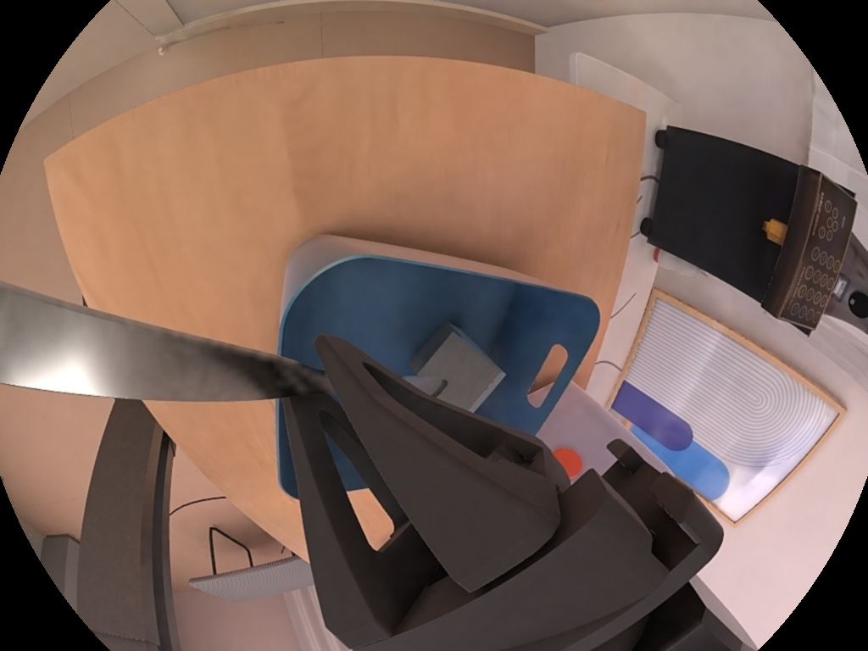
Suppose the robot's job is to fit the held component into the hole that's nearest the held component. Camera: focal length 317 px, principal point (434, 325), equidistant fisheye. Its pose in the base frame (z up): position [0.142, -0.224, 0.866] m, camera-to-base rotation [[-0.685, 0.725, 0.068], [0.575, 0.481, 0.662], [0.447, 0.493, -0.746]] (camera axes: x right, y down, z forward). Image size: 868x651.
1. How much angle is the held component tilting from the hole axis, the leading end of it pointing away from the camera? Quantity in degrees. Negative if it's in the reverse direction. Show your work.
Leading end at (436, 386)
50 mm back along its center line: (403, 386)
If it were straight, that would be at (405, 384)
The difference has a component of 1.5 px farther from the camera
At about 1.93 px/mm, that's 1.5 / 1.93 = 0.8 mm
Its tail end leans asin(0.8 / 50) = 1° that way, so its leading end points closer to the camera
Answer: -1
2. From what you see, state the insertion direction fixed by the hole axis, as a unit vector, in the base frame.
[0.00, 0.89, -0.46]
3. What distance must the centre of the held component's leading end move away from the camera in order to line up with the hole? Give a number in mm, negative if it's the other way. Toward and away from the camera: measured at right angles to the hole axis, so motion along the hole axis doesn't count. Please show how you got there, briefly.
Leading end at (436, 386), hole at (439, 388)
Gap along the axis ≈ 33.9 mm
Pushed straight in, it lands at (450, 387)
Its miss has a component of 10.9 px closer to the camera
Scale that way ≈ 1.32 px/mm
Offset = 10.9 / 1.32 = 8.3 mm
Answer: 8.3
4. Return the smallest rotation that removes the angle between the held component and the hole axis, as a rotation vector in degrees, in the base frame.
[0, -1, -1]
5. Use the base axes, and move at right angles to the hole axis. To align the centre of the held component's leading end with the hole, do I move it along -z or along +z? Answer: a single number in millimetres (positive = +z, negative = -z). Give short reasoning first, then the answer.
Move down in the image ≈ 1.2 mm, along [0.73, 0.32, 0.61]
Move farther from the camera ≈ 8.2 mm, along [0.69, -0.34, -0.64]
z: 1.2 × 0.61 + 8.2 × -0.64 = -4.5 mm
Answer: -4.5
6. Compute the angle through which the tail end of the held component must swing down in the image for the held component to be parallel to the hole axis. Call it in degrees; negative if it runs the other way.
-1
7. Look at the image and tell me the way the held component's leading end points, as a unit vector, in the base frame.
[-0.02, 0.89, -0.46]
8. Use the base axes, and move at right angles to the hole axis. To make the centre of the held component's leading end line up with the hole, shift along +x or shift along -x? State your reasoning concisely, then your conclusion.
Move down in the image ≈ 1.2 mm, along [0.73, 0.32, 0.61]
Move farther from the camera ≈ 8.2 mm, along [0.69, -0.34, -0.64]
x: 1.2 × 0.73 + 8.2 × 0.69 = 6.5 mm
Answer: +x
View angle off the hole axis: 17 degrees
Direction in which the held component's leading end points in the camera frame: [0.32, 0.19, 0.93]
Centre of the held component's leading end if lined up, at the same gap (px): (423, 388)
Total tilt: 1 degree
